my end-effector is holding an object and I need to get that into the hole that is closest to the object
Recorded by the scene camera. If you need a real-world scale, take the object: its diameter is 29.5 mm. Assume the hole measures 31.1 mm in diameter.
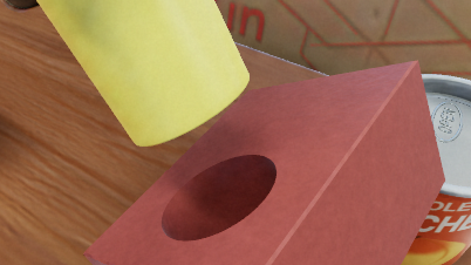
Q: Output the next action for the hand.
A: Shift the object 5 mm to the left and 4 mm toward the viewer. Then push it straight in.

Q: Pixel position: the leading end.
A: (190, 107)

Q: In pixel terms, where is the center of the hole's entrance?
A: (216, 194)

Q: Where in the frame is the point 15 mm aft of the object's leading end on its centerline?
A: (154, 44)

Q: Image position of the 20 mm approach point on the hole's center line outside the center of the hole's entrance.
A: (174, 125)

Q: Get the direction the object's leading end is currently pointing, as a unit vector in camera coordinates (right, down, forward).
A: [0.47, 0.74, 0.49]

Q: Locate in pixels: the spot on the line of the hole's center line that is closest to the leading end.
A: (173, 124)

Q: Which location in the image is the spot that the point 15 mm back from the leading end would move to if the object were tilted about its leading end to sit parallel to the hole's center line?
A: (154, 45)
